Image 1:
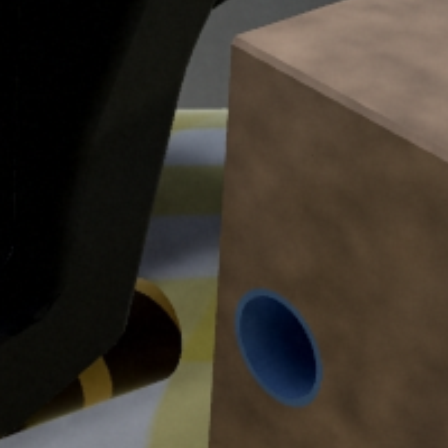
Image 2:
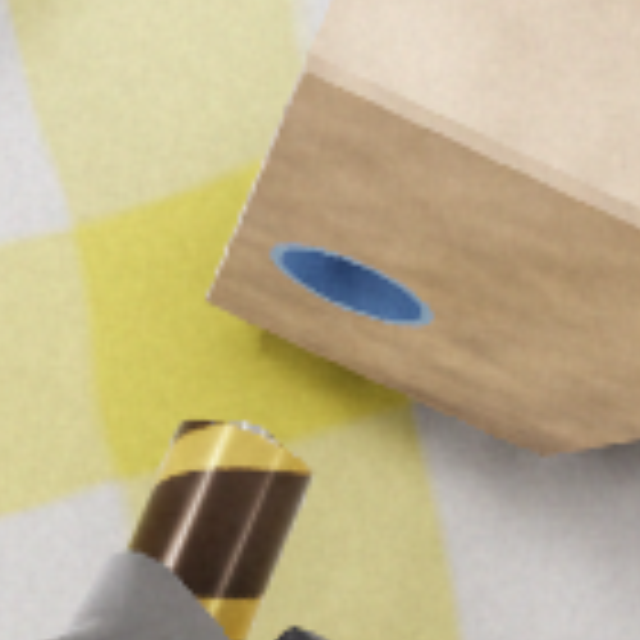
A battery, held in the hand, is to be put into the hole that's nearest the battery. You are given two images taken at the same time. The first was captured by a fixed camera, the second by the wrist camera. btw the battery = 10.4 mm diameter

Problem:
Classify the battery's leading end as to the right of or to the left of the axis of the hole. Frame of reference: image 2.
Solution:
Left
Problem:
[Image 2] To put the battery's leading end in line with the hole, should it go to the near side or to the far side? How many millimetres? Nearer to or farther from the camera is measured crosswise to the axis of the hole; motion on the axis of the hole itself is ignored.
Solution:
8 mm to the far side
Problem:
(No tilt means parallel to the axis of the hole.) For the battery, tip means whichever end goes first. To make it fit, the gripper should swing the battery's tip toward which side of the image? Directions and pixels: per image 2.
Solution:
Right
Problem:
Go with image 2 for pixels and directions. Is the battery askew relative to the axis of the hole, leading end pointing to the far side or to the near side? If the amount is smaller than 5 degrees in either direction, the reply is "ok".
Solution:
Far side
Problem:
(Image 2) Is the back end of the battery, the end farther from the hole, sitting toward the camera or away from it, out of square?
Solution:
Toward the camera
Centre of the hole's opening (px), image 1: (277, 348)
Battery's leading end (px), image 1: (157, 326)
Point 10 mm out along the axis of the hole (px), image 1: (205, 385)
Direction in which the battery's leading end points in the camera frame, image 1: [0.67, -0.19, 0.72]
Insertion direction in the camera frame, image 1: [0.71, -0.32, 0.62]
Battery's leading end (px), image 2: (252, 432)
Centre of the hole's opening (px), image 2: (350, 286)
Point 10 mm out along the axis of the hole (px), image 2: (295, 405)
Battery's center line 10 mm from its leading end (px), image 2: (200, 560)
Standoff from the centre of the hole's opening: 14 mm
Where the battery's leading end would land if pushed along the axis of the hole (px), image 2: (339, 246)
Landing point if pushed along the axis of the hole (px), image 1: (264, 275)
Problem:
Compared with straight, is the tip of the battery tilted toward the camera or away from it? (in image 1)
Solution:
The tip is tilted 8.1° away from the camera.
